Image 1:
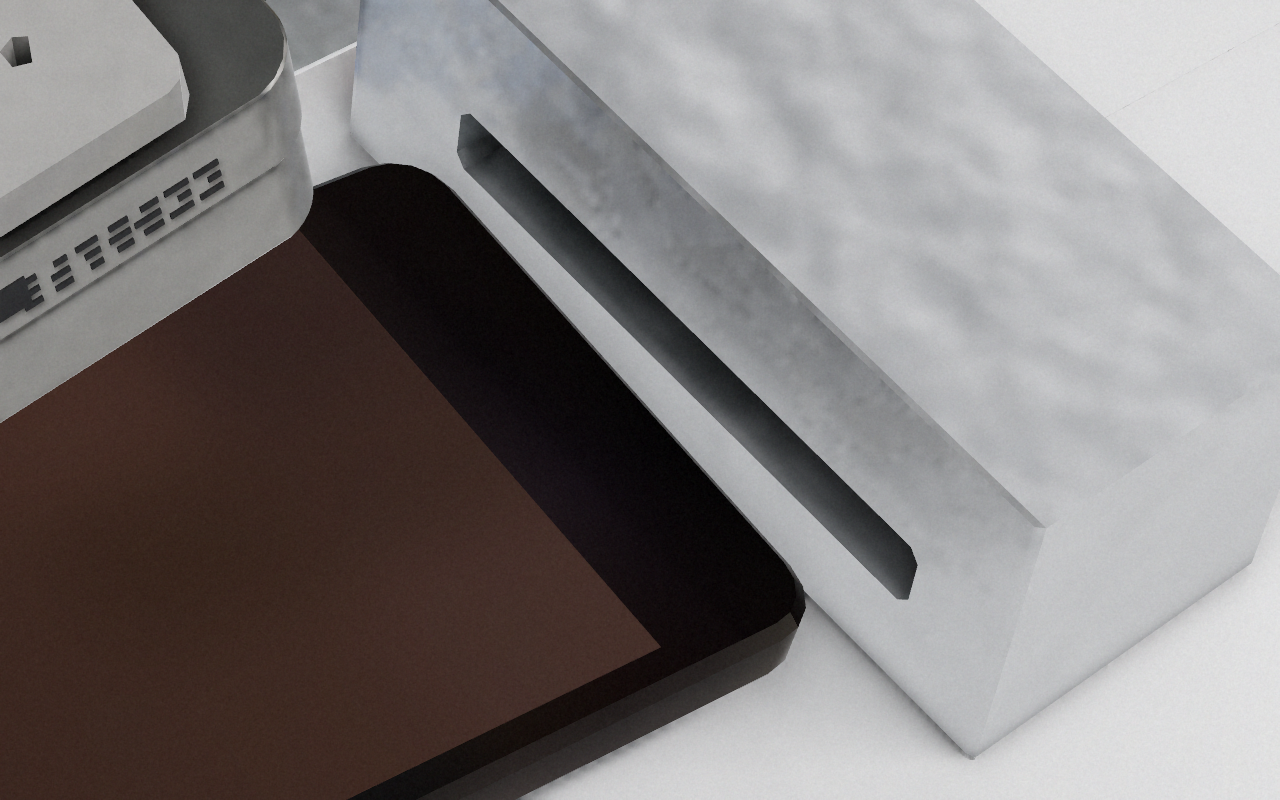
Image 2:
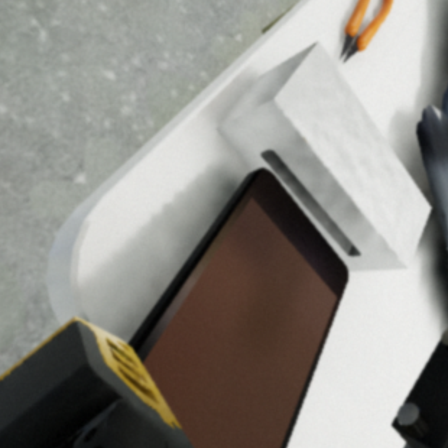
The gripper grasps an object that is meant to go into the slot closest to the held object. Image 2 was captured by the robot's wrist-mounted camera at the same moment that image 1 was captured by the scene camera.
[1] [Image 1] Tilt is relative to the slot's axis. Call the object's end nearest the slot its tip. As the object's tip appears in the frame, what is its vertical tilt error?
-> Tip tilted down
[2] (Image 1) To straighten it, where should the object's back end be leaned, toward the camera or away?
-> It should be leaned away from the camera.
